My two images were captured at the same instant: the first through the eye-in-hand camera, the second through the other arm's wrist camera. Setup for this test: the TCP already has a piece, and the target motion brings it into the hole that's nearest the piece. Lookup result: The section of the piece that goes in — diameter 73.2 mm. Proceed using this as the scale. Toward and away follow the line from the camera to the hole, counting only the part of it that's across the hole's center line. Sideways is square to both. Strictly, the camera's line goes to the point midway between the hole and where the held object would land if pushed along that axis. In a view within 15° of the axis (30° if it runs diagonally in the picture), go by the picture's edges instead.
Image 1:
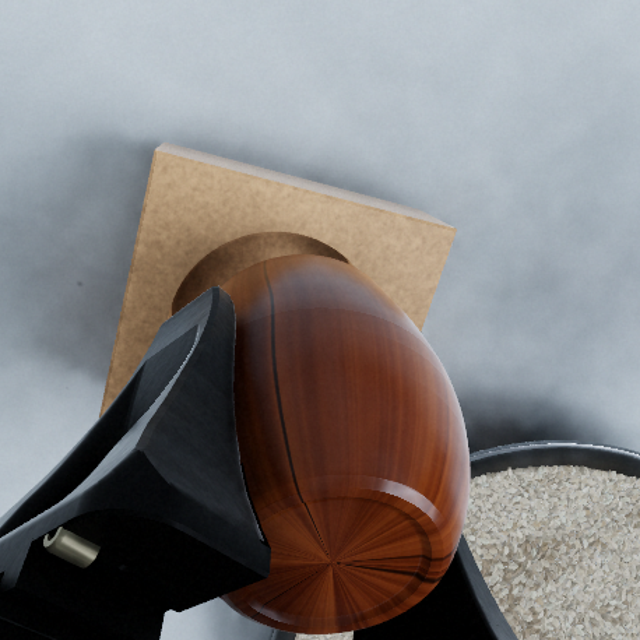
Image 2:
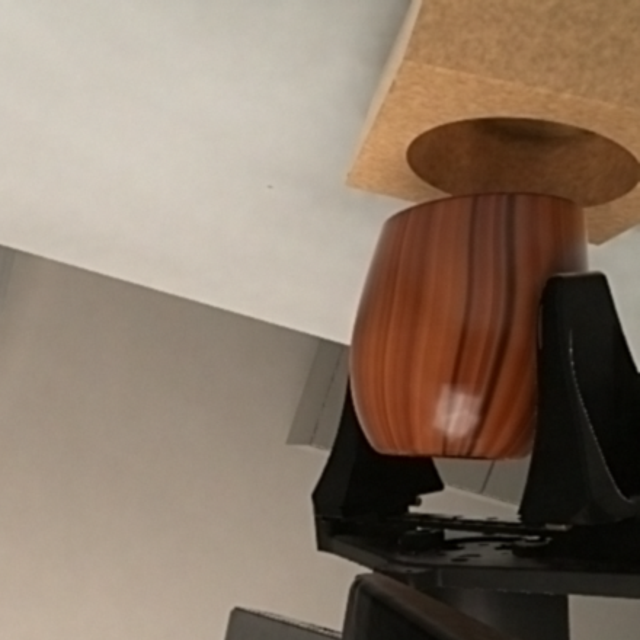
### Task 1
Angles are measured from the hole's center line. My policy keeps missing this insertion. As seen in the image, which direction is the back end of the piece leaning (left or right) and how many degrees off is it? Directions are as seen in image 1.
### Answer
Left, 5.6 degrees

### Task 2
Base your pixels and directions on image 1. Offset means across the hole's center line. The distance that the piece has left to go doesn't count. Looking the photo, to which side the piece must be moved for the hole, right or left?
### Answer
Left

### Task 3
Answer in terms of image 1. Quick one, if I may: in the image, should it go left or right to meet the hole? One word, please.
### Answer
left

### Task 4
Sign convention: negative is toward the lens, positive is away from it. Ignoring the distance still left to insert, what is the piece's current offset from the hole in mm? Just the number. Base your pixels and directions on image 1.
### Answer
-3.6

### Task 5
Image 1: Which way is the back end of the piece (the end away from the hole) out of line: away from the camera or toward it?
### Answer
Away from the camera

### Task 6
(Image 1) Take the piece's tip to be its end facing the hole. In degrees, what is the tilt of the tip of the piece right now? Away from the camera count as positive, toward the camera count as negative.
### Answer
-11.4°
